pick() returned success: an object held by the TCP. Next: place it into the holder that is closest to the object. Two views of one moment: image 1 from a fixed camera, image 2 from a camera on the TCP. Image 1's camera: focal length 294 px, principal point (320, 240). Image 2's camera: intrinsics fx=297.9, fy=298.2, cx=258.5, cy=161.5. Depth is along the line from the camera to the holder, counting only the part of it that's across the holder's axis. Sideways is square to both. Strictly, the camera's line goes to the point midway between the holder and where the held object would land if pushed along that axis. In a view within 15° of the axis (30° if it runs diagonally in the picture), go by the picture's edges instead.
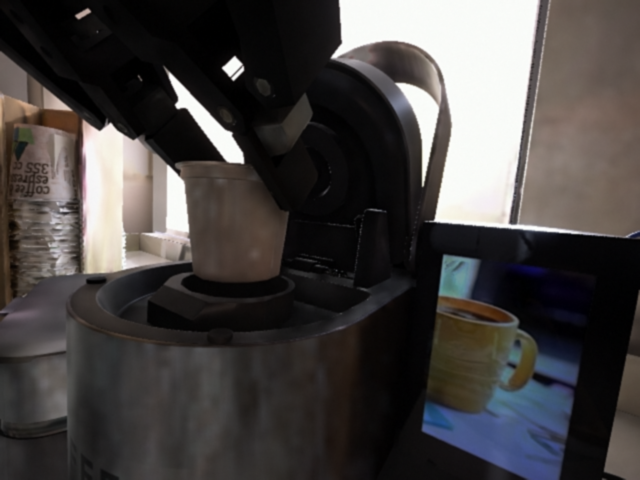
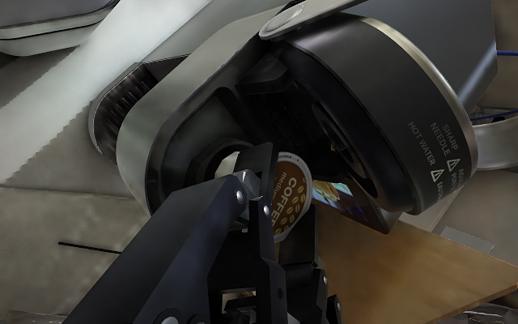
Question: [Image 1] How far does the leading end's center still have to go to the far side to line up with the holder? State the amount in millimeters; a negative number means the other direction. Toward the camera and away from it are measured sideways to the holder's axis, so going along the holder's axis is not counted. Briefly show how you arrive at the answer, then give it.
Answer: Image 1: leading end at (238, 273), holder at (237, 282)
Image 2: leading end at (238, 178), holder at (235, 177)
Let g be the gap along the axis, d the offset away from image 1's camera, and s the offset to the right in image 1
s ≈ 0.0 mm
In image 1 it looks 4.1 mm out along the axis: 0.97 g + 0.26 d = 4.1
In image 2 it looks -0.5 mm across the axis (down is positive): -0.86 d - 0.51 s = -0.5
Solving: g = 4.1 mm, d = 0.6 mm
Answer: -0.6
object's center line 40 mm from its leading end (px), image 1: (241, 181)
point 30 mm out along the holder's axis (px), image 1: (240, 214)
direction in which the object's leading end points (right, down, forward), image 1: [-0.06, 0.99, 0.10]
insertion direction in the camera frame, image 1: [-0.07, 0.99, 0.11]
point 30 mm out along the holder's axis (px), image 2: (260, 190)
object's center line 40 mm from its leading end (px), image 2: (273, 196)
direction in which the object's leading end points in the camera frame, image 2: [-0.55, -0.21, 0.81]
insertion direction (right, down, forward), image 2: [-0.56, -0.22, 0.80]
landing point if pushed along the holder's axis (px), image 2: (235, 176)
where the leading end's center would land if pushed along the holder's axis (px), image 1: (237, 282)

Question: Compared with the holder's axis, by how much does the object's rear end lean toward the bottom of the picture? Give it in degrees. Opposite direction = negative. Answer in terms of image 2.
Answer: 0
